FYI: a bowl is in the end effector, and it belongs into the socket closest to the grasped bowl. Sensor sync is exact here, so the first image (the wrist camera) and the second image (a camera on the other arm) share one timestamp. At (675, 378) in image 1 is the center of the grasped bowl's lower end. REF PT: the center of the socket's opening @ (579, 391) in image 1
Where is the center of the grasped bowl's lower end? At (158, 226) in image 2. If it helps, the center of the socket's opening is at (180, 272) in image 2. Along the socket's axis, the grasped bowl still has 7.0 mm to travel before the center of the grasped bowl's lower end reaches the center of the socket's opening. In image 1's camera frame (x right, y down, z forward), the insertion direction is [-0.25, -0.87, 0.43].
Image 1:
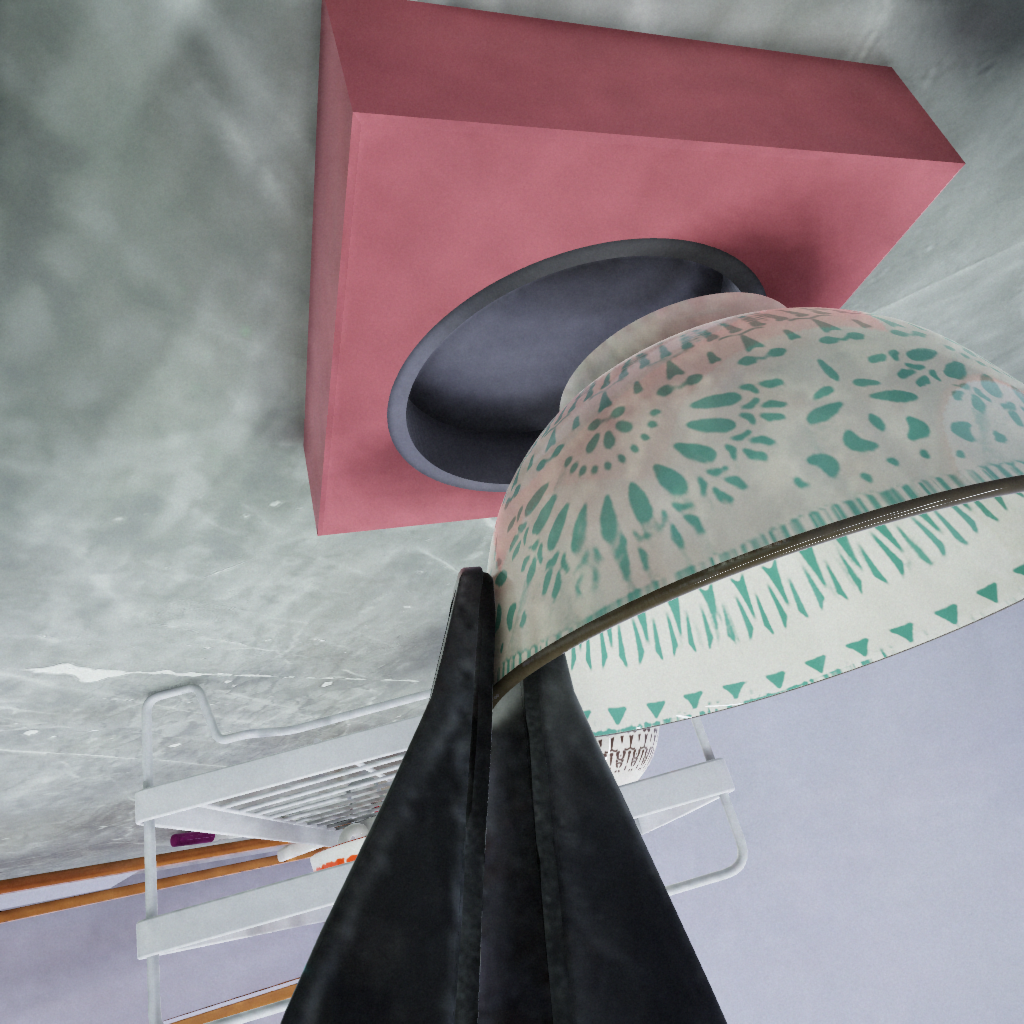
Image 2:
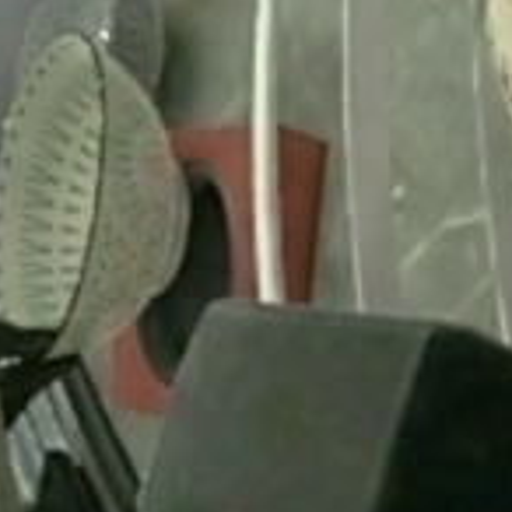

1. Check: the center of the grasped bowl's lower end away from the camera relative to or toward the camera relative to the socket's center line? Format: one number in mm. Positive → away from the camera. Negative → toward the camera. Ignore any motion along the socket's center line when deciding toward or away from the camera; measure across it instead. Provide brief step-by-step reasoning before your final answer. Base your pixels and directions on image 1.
Image 1: leading end at (675, 378), socket at (579, 391)
Image 2: leading end at (158, 226), socket at (180, 272)
Let g be the gap along the axis, d the offset away from image 1's camera, and s the offset to the right in image 1
s ≈ 20.6 mm
In image 1 it looks 4.7 mm out along the axis: 0.84 g + 0.54 d - 0.04 s = 4.7
In image 2 it looks 13.0 mm out along the axis: 0.86 g - 0.4 d + 0.32 s = 13.0
Solving: g = 7.1 mm, d = -0.8 mm
Final answer: -0.8
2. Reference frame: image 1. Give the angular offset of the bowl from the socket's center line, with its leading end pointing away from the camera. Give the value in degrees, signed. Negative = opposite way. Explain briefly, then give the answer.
Leading end at (675, 378)
50 mm back along its center line: (763, 585)
If it were straight, that would be at (765, 585)
The difference has a component of 0.2 px toward the camera
At about 1.37 px/mm, that's 0.2 / 1.37 = 0.1 mm
Its tail end leans asin(0.1 / 50) = 0° that way
Final answer: 0
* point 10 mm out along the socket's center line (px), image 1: (592, 427)
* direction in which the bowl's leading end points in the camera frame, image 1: [-0.24, -0.87, 0.43]
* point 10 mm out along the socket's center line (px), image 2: (162, 268)
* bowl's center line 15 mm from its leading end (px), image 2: (130, 218)
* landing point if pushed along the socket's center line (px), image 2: (171, 229)
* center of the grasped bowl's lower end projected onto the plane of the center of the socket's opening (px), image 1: (664, 353)
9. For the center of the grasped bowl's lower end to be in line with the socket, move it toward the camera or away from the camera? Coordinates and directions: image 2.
toward
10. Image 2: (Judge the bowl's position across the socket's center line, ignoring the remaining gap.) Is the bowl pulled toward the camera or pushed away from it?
pushed
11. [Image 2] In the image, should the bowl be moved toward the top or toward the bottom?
Bottom
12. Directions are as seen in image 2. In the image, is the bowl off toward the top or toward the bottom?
Top
